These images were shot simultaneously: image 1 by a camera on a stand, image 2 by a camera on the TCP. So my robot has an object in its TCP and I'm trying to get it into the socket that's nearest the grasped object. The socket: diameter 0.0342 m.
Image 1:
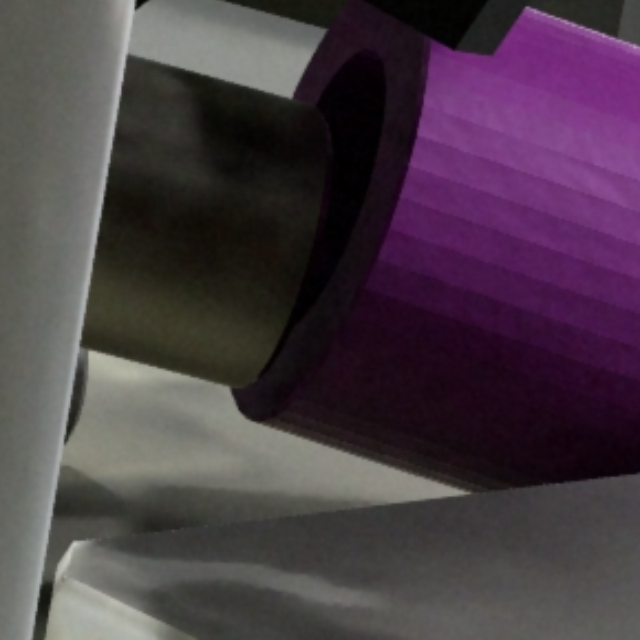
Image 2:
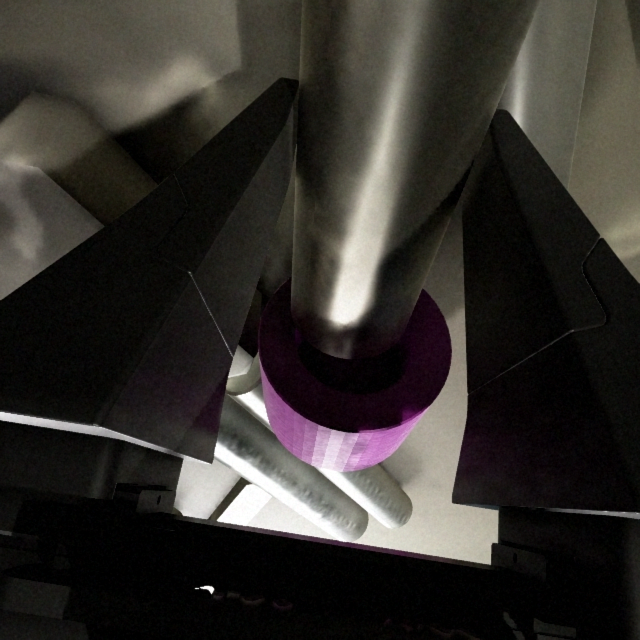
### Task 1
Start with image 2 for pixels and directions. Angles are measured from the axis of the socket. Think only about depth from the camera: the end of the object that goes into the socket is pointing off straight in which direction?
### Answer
Toward the camera
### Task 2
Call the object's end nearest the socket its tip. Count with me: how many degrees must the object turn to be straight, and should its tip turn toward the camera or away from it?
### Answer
3.8 degrees, away from the camera.
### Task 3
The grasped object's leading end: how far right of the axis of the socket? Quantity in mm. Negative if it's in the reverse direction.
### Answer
-3.6
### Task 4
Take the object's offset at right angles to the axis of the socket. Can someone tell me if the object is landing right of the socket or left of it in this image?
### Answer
It's landing left of it.
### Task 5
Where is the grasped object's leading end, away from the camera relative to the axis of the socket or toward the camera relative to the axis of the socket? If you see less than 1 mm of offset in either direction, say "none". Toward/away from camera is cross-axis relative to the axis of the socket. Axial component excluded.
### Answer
Away
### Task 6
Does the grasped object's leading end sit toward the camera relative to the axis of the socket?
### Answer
No
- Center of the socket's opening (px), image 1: (322, 190)
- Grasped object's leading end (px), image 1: (283, 248)
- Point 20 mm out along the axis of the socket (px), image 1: (162, 135)
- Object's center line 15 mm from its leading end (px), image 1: (160, 215)
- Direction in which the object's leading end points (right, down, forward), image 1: [0.94, 0.26, 0.21]
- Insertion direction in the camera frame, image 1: [0.92, 0.32, 0.23]
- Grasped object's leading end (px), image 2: (349, 309)
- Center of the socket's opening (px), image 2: (355, 336)
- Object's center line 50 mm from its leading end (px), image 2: (379, 171)
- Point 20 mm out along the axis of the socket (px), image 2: (365, 299)
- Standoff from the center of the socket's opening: 2.2 mm
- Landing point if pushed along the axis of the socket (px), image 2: (348, 313)
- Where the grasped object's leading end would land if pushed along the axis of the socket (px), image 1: (301, 254)
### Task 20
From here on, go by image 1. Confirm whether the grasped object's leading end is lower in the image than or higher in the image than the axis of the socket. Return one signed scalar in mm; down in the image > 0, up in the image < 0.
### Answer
7.8
